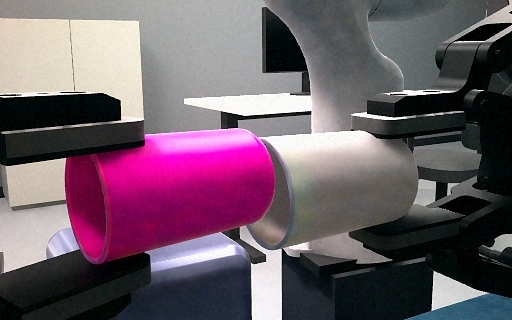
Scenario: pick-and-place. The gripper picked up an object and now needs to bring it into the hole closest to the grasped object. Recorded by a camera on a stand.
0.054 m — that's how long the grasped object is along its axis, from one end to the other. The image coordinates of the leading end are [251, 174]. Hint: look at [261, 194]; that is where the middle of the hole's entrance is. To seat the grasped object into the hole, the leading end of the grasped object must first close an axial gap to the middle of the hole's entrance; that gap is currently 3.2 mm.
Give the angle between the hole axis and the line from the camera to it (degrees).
61.5 degrees
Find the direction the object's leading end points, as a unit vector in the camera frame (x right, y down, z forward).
[0.81, -0.12, 0.57]
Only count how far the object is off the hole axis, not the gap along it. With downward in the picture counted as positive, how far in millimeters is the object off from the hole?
-7 mm
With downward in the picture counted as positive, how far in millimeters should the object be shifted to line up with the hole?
+7 mm
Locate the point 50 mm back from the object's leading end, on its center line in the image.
[95, 200]
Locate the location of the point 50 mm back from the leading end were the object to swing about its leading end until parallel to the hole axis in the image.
[89, 197]
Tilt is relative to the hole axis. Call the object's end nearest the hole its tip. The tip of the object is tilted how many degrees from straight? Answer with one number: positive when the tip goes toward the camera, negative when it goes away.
-6.6°
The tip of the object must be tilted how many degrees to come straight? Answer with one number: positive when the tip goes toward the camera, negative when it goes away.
+6.6°
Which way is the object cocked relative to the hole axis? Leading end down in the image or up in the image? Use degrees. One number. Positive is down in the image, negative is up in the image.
-1.2
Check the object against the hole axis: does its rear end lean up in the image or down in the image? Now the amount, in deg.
down, 1.2 degrees
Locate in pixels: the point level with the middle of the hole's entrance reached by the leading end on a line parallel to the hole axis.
[260, 173]
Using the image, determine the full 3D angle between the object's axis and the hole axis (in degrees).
6.7 degrees
